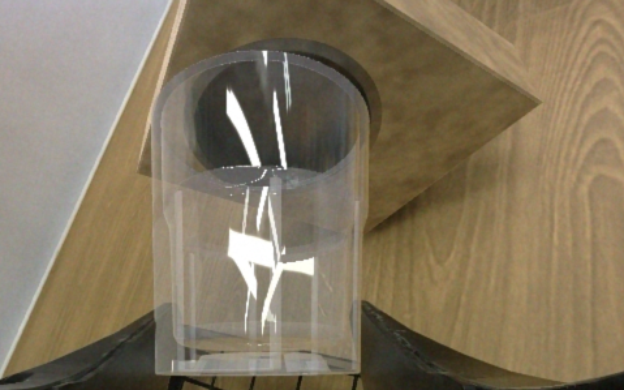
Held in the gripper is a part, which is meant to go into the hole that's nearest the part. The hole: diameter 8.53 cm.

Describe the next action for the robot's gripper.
Swing the part's tail end 10.3° to the near side, pivoting on its leading end. Shift the part 0.009 m right and 0.025 m to the far side. Then slide it straight in.
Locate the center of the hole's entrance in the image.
[282, 134]
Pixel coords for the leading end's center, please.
[261, 138]
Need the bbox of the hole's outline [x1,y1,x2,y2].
[193, 50, 370, 189]
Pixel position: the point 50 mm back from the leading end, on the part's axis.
[261, 257]
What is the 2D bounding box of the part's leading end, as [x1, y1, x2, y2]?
[152, 50, 368, 189]
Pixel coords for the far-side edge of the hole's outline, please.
[281, 189]
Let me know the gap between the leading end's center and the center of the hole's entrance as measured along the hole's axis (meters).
0.029 m
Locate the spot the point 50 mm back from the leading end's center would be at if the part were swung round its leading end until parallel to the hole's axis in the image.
[261, 246]
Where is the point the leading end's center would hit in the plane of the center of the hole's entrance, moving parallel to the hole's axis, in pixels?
[261, 90]
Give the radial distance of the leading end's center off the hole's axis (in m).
0.027 m
